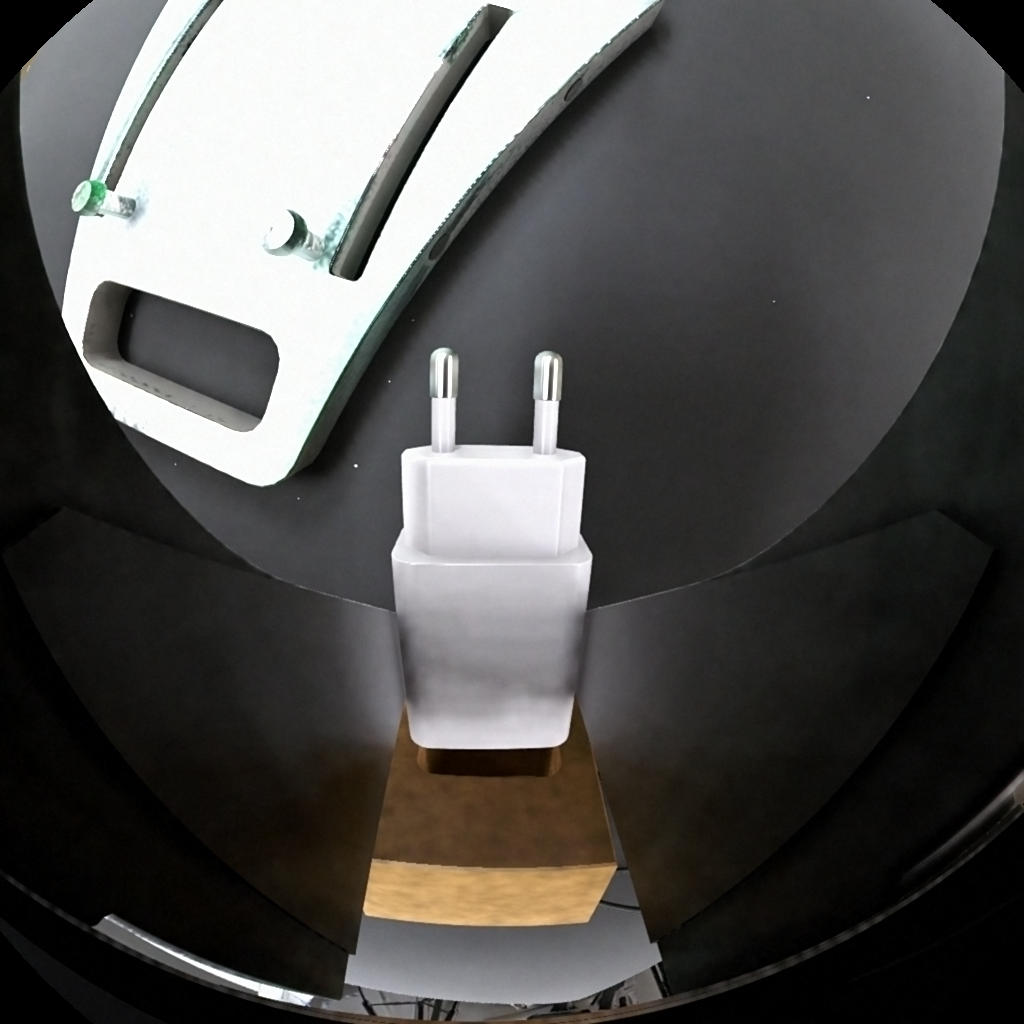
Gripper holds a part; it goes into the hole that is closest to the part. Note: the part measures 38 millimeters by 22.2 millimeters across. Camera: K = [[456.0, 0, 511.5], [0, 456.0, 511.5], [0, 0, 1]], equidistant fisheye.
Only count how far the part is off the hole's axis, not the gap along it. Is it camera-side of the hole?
Yes.

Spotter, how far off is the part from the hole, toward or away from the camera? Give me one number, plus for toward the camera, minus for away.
+6.4 mm

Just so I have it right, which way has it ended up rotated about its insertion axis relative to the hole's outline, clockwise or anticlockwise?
Anticlockwise

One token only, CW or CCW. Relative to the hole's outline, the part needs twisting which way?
CW

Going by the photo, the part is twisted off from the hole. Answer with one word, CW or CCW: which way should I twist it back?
CW
